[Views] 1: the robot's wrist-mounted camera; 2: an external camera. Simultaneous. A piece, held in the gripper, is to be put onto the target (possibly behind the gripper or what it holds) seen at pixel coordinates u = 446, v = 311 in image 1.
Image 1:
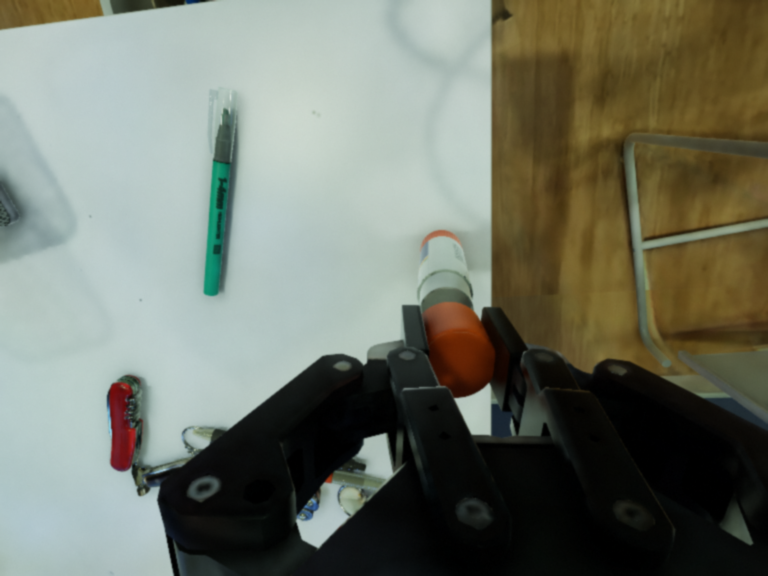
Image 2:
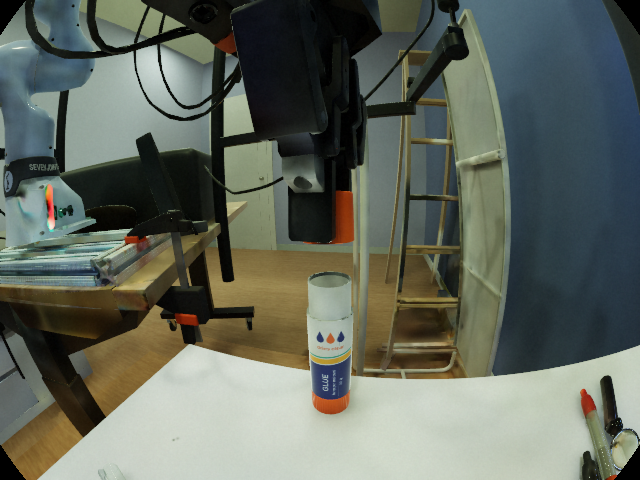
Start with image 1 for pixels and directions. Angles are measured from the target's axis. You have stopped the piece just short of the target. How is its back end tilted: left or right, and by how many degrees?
Right, 5.9°
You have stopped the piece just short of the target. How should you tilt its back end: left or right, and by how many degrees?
Left, 5.9°
